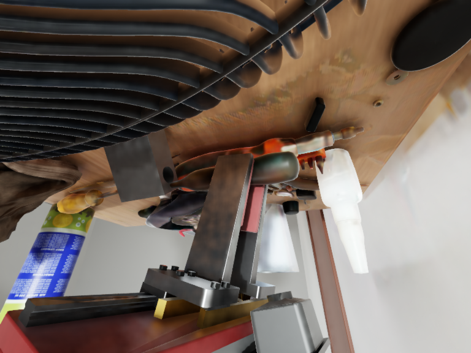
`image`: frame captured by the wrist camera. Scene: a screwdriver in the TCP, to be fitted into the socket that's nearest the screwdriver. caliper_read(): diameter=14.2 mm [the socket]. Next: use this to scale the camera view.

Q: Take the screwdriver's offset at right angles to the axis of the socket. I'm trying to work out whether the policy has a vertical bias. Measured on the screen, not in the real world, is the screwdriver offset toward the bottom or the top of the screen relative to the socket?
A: Bottom
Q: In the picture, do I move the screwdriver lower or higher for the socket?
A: Move it higher in the picture.
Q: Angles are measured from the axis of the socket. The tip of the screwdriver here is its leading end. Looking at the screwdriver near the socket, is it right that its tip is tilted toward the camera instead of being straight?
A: No
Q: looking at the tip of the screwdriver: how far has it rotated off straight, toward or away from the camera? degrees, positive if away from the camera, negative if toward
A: +11°
